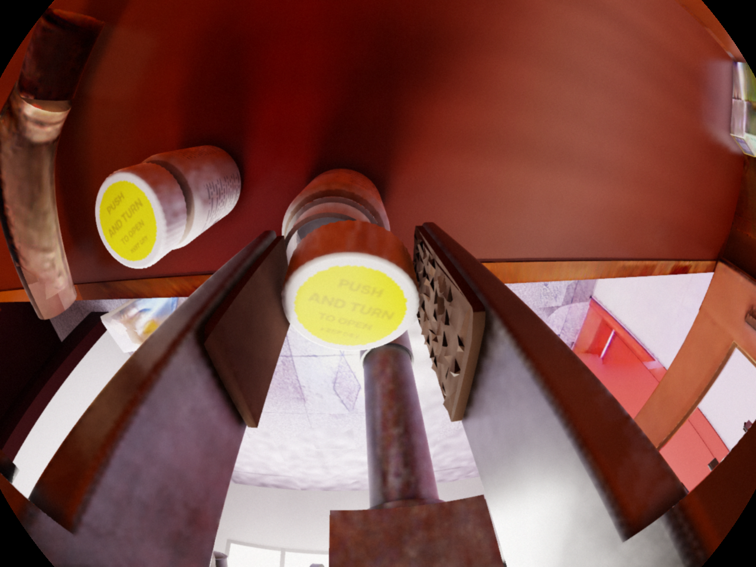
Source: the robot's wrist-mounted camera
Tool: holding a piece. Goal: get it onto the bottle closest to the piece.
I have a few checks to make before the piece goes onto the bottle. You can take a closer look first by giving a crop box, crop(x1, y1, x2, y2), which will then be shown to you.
crop(210, 150, 480, 420)
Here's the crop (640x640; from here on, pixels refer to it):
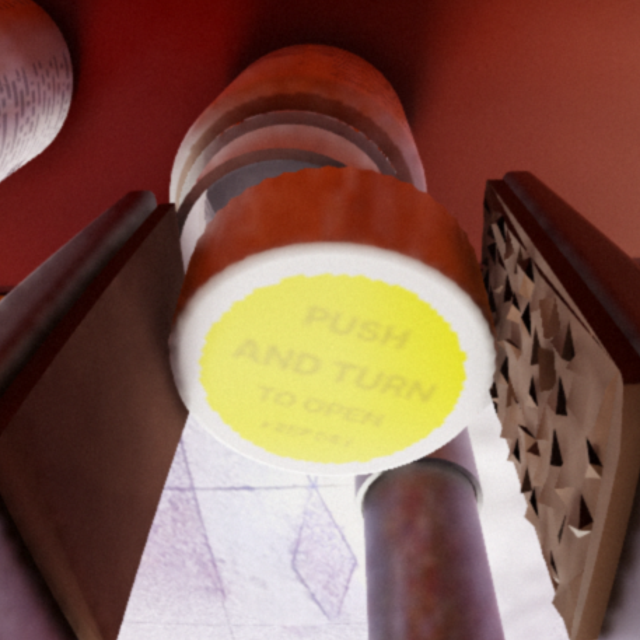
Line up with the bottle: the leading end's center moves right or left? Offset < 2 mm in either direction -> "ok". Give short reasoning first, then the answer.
Leading end at (334, 297), bottle at (284, 263)
Gap along the axis ≈ 3.8 mm
Pushed straight on, it lands at (334, 283)
Its miss has a component of 52.4 px right
Scale that way ≈ 7.63 px/mm
Offset = 52.4 / 7.63 = 6.9 mm
Answer: Left
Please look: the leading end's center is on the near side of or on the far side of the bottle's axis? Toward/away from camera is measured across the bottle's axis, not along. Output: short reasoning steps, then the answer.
Leading end at (334, 297), bottle at (284, 263)
Gap along the axis ≈ 3.8 mm
Pushed straight on, it lands at (334, 283)
Its miss has a component of 14.6 px to the far side
Scale that way ≈ 6.92 px/mm
Offset = 14.6 / 6.92 = 2.1 mm
Answer: Far side
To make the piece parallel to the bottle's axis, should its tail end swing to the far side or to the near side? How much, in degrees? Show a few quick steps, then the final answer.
If it were straight, the piece would be seen about 27° from end-on
It's seen about 38° from end-on
Its tail end leans 38 - 27 = 11° to the far side, so its leading end points to the near side
Answer: 11° to the near side
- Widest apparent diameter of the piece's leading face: 293 px
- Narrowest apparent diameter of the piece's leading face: 231 px
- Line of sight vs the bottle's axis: 25°
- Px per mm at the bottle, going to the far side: 7.0
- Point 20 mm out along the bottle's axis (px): (269, 342)
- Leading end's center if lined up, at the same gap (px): (281, 276)
